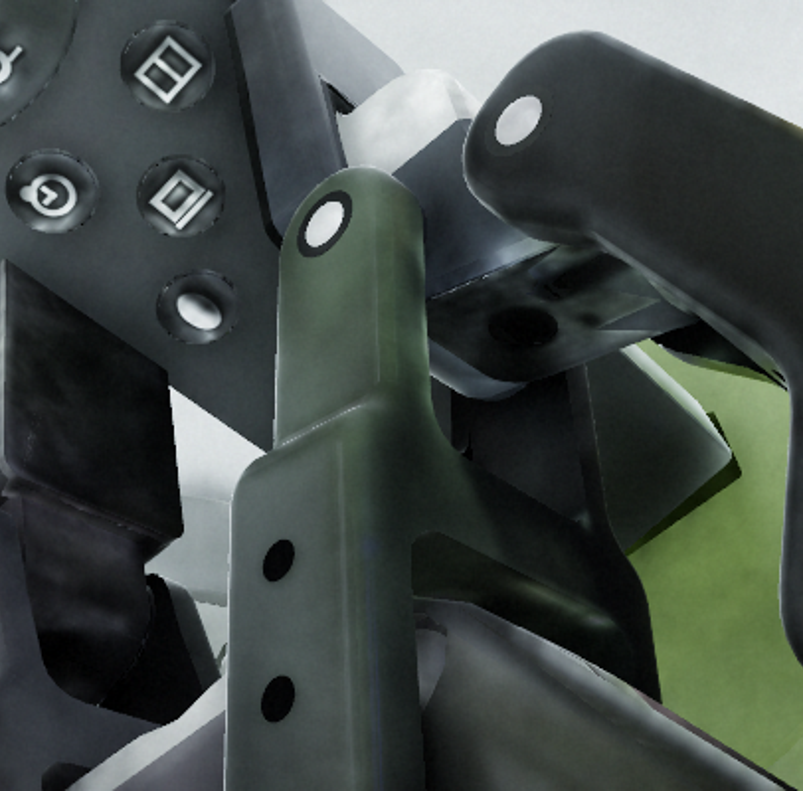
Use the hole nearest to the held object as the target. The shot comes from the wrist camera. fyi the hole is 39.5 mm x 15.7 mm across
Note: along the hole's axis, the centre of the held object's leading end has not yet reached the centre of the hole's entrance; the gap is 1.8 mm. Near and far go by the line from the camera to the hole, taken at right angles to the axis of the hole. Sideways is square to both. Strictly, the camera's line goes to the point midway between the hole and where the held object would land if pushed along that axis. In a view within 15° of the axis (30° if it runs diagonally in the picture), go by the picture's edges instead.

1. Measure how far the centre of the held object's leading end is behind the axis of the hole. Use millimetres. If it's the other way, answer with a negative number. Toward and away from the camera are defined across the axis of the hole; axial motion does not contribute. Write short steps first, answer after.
Leading end at (614, 517), hole at (615, 517)
Gap along the axis ≈ 1.8 mm
Pushed straight in, it lands at (622, 523)
Its miss has a component of 8.6 px toward the viewer
Scale that way ≈ 4.64 px/mm
Offset = 8.6 / 4.64 = 1.9 mm
Answer: -1.9

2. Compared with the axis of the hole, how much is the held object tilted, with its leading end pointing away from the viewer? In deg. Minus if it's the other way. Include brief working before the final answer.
If it were straight, the held object would be seen about 49° from end-on
It's seen about 51° from end-on
Its back end leans 51 - 49 = 2° away from the viewer, so its leading end points toward the viewer
Answer: -2

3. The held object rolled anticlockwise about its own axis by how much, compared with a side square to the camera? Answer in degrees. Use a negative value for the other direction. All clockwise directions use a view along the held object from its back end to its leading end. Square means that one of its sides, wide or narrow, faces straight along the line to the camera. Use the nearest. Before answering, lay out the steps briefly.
Across its leading end, its midline runs from (516, 602) to (717, 427)
Square to the camera, that would run from (528, 622) to (700, 411)
So it's rolled about 16° clockwise
Answer: -16

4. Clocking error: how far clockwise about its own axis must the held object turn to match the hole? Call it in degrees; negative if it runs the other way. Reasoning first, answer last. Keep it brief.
Across its leading end, its midline runs from (516, 602) to (717, 427)
Matched to the hole, that would run from (513, 591) to (723, 437)
So it's rolled about 7° anticlockwise
Answer: +7

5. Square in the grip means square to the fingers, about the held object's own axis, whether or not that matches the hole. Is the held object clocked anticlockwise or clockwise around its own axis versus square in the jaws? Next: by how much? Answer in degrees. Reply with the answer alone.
anticlockwise, 10 deg
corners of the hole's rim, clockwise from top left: (503, 553), (710, 403), (743, 475), (521, 630)
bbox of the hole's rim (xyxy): [503, 403, 743, 630]
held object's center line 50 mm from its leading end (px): (366, 315)
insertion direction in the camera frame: [0.65, 0.53, 0.54]
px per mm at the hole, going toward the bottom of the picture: 6.9
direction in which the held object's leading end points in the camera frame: [0.67, 0.54, 0.51]
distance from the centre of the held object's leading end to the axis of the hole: 1.8 mm
